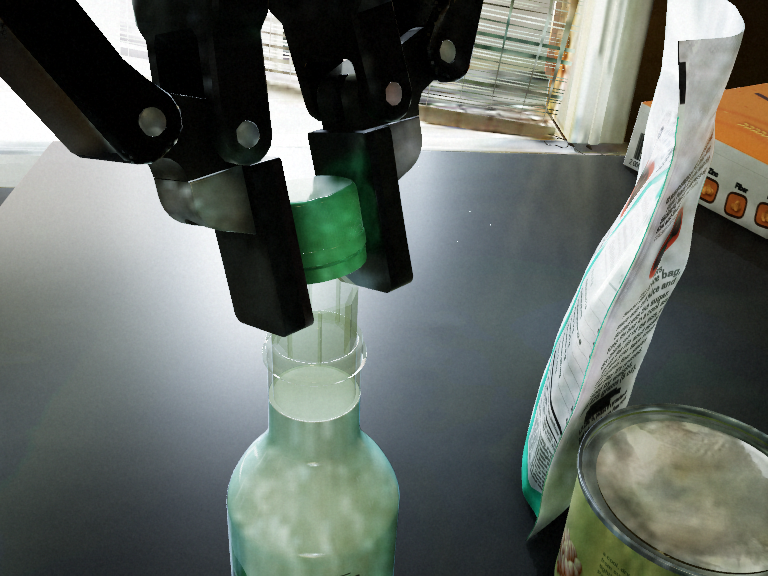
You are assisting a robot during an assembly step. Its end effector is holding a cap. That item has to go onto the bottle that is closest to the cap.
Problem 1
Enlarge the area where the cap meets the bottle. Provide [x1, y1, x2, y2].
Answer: [210, 160, 440, 390]
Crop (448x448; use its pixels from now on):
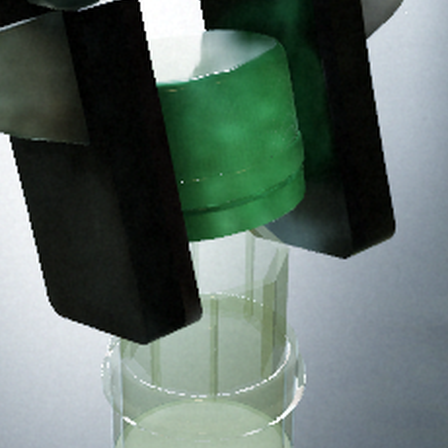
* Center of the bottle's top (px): (204, 253)
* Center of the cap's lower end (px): (202, 205)
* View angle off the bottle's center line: 58°
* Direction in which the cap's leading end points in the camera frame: [0.13, 0.92, 0.37]
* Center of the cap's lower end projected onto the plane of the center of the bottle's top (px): (202, 250)

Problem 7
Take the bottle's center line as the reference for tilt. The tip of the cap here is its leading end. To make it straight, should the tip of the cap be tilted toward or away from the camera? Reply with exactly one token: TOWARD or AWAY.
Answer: AWAY

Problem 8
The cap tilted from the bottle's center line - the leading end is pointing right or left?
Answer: Right

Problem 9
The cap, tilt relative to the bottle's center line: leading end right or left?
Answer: Right

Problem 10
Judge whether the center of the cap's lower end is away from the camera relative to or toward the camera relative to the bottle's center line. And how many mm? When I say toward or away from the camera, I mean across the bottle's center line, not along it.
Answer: Away, 1 mm

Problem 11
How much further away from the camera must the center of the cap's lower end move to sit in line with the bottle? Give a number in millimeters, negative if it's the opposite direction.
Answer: -1
